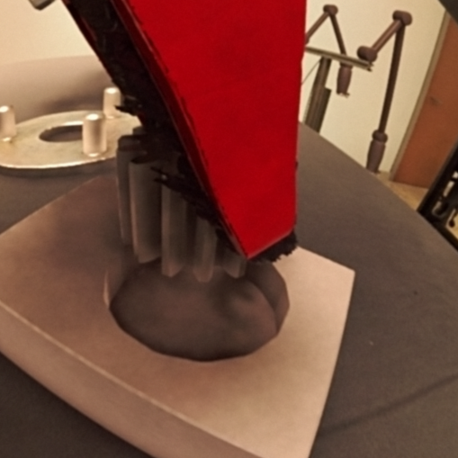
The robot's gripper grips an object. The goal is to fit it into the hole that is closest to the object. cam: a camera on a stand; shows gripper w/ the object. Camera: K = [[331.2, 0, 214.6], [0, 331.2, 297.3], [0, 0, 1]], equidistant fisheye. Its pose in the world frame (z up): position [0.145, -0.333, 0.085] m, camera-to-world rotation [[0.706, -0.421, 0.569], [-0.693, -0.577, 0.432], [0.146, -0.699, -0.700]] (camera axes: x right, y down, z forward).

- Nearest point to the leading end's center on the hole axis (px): (199, 274)
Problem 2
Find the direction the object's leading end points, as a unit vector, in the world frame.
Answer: [0.05, -0.02, -1.00]
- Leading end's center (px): (199, 228)
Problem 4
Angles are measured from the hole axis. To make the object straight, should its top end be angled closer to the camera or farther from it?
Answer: It should be angled farther from the camera.
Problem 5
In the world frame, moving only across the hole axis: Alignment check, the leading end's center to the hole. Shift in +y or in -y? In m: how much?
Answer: -y, 0.0139 m
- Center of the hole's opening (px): (198, 282)
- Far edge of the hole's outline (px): (205, 230)
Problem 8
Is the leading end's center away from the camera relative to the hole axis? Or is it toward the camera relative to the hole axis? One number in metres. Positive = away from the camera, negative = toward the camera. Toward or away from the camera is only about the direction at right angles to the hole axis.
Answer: 0.0188
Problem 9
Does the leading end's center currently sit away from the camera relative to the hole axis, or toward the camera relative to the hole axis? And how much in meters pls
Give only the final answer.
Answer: Away, 0.0188 m
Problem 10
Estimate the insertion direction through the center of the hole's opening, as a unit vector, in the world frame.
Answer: [0.00, 0.00, -1.00]
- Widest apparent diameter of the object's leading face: 153 px
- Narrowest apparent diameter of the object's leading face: 89 px
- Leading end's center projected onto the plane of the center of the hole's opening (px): (198, 236)
